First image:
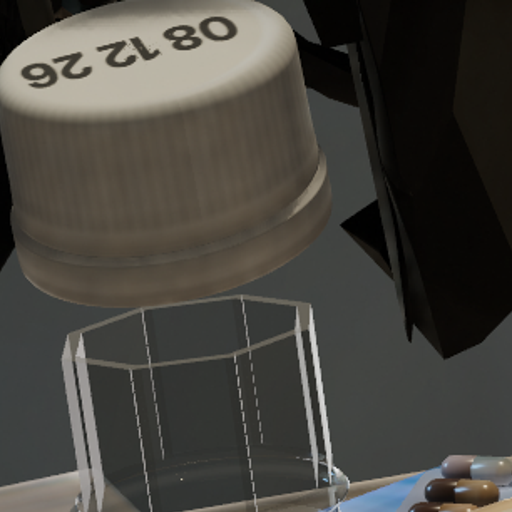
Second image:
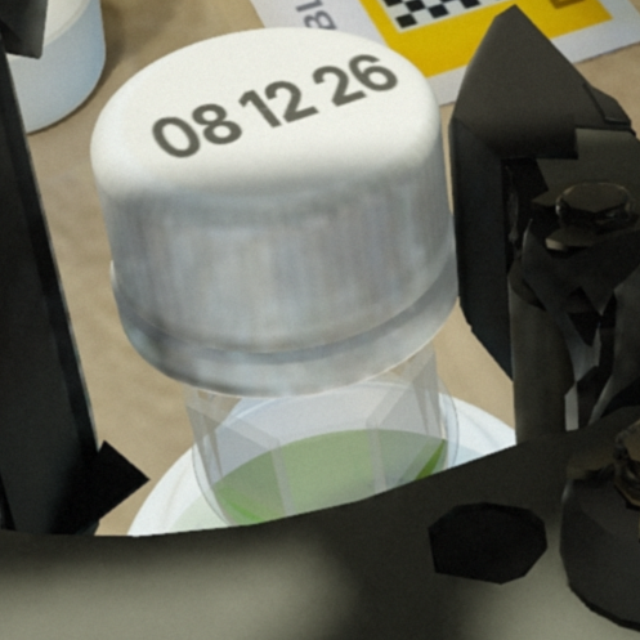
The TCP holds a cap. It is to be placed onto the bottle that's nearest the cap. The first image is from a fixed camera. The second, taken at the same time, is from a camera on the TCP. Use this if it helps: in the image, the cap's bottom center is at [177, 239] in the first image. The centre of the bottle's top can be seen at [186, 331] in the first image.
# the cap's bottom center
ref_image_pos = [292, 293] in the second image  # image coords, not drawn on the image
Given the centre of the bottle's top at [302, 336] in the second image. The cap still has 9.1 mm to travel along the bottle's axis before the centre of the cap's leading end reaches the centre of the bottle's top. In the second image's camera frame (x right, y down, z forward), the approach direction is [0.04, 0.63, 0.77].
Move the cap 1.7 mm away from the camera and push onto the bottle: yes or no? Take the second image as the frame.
No. Swing the cap's top 11.3° towards the camera, pivoting on its bottom. Then make that move, and push it straight on.
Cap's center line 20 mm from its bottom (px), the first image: [142, 58]
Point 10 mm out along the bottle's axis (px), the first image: [173, 235]
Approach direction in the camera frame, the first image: [0.13, 0.96, 0.25]
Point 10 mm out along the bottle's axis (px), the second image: [290, 273]
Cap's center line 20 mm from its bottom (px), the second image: [265, 117]
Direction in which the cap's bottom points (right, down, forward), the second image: [0.06, 0.77, 0.63]
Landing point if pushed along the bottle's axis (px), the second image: [303, 349]
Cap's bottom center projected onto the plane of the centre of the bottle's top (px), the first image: [189, 326]
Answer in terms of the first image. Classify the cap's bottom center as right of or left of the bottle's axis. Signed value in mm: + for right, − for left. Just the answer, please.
0.3
